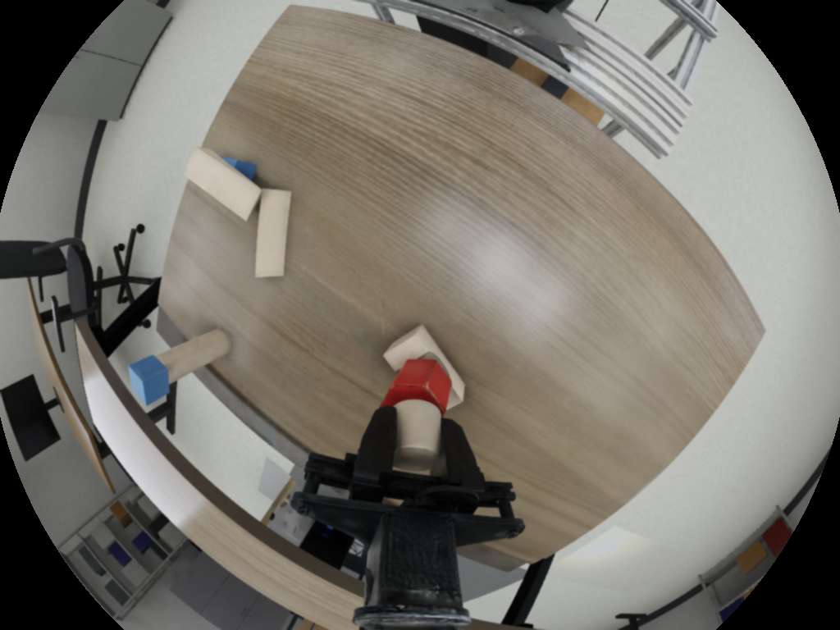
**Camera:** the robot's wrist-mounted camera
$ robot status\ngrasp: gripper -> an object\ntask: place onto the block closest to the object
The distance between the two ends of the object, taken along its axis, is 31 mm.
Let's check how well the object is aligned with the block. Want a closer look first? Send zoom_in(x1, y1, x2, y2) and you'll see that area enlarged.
zoom_in(340, 350, 510, 520)
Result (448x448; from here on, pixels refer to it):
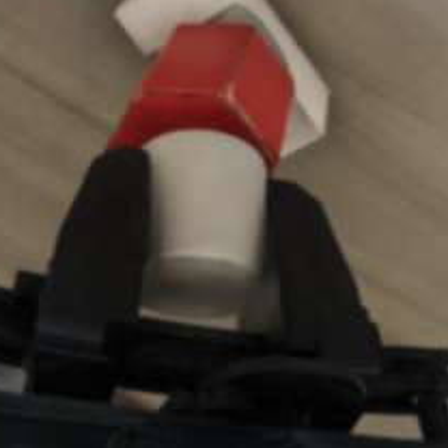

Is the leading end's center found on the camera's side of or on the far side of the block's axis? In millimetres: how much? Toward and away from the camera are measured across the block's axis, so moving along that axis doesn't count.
4.6 mm to the camera's side

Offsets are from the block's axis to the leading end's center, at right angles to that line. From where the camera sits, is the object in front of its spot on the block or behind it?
in front

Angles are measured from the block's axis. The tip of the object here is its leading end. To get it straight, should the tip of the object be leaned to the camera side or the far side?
Lean it 17.0° to the far side.

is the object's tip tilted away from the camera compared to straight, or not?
no

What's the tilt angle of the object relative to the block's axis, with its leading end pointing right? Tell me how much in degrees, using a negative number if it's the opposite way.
-13.4

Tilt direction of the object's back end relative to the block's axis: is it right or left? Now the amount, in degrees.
13.4 degrees right

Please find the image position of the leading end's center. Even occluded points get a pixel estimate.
x=200, y=168

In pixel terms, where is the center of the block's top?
x=187, y=162

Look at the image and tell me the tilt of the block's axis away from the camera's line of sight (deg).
35.3

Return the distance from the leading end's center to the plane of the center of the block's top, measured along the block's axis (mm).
6.9

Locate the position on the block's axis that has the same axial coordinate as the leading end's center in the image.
x=180, y=178

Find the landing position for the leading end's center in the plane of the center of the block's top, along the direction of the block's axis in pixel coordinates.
x=206, y=152
